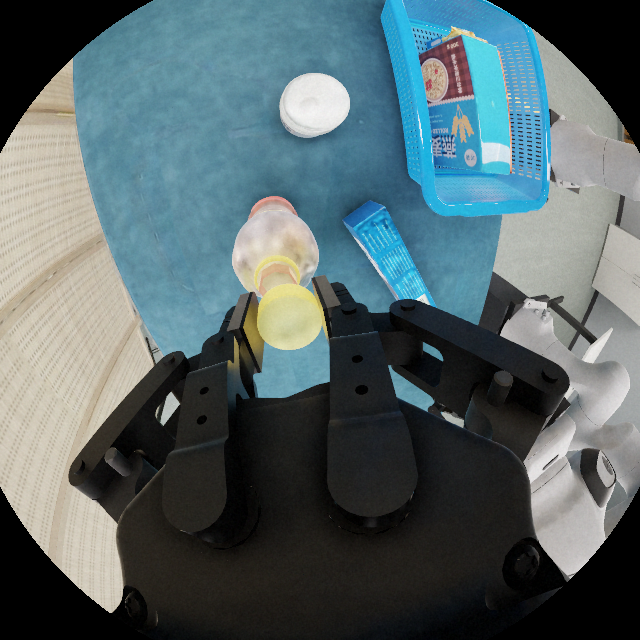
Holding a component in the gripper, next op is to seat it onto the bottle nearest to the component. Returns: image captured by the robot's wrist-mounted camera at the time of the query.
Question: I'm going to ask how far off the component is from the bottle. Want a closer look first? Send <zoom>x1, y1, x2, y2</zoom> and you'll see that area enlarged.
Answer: <zoom>220, 250, 350, 380</zoom>
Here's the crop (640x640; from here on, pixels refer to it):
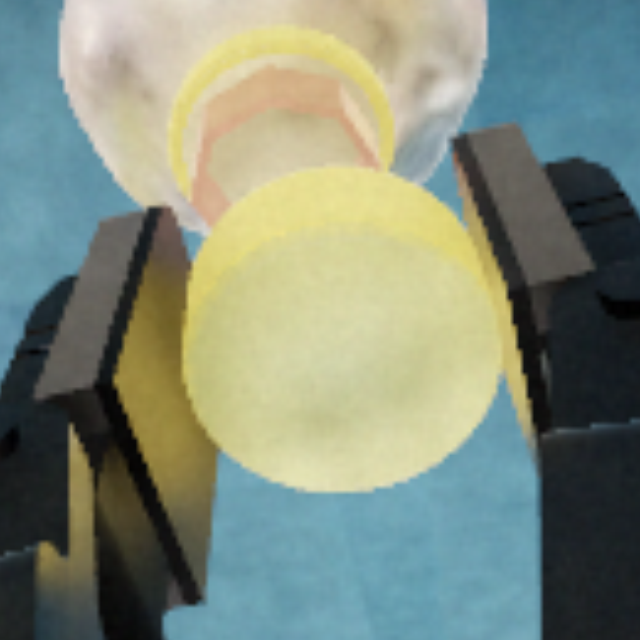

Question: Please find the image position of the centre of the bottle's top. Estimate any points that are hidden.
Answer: [285, 184]

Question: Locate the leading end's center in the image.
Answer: [336, 296]

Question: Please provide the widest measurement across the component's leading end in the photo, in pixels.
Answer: 293 px

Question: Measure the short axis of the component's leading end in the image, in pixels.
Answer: 255 px

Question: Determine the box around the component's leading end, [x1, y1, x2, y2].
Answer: [189, 160, 481, 417]

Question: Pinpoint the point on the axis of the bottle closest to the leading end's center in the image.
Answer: [299, 329]

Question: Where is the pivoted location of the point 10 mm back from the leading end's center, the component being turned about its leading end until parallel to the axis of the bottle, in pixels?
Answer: [344, 354]

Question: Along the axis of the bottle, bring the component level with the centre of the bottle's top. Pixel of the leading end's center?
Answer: [315, 156]

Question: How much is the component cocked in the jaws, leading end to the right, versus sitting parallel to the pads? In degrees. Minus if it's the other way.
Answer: -1

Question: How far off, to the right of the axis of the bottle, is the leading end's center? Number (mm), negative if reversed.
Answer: 4.1

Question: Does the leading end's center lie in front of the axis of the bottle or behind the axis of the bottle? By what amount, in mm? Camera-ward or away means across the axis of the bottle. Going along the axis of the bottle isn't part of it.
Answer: In front, 3.4 mm

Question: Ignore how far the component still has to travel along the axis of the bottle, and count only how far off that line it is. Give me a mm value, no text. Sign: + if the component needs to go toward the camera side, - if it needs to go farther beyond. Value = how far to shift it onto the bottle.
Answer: -3.4

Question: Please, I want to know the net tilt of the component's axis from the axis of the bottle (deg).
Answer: 3 degrees
